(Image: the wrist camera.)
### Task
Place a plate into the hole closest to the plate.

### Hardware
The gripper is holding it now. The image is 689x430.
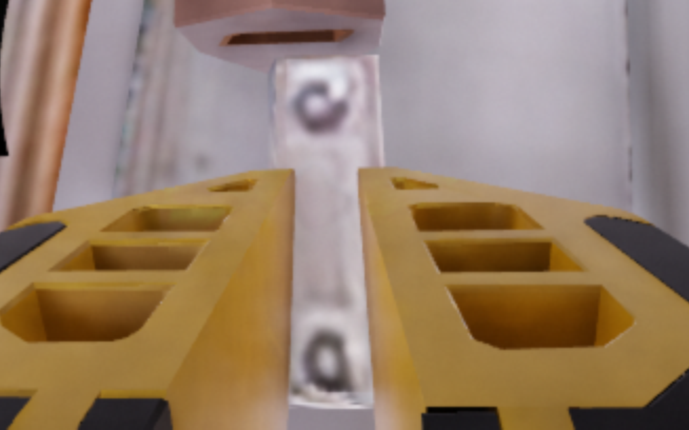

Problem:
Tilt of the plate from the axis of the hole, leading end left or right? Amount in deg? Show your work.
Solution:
Leading end at [321, 57]
30 mm back along its center line: [328, 270]
If it were straight, that would be at [327, 270]
The difference has a component of 0.1 px left
At about 7.33 px/mm, that's 0.1 / 7.33 = 0.0 mm
Its back end leans asin(0.0 / 30) = 0° that way
Final answer: 0°
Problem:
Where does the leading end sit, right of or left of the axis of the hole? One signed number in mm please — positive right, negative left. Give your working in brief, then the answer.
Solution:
Leading end at [321, 57], hole at [284, 37]
Gap along the axis ≈ 3.1 mm
Pushed straight in, it lands at [321, 37]
Its miss has a component of 37.2 px right
Scale that way ≈ 6.65 px/mm
Offset = 37.2 / 6.65 = 5.6 mm
Final answer: 5.6
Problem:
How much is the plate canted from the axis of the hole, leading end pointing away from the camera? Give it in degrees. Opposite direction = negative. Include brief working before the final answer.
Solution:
If it were straight, the plate would be seen about 78° from end-on
It's seen about 73° from end-on
Its back end leans 78 - 73 = 5° towards the camera, so its leading end points away from the camera
Final answer: 5
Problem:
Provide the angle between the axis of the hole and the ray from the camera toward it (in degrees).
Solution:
77
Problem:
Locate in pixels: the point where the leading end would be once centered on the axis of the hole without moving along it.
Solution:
[284, 57]
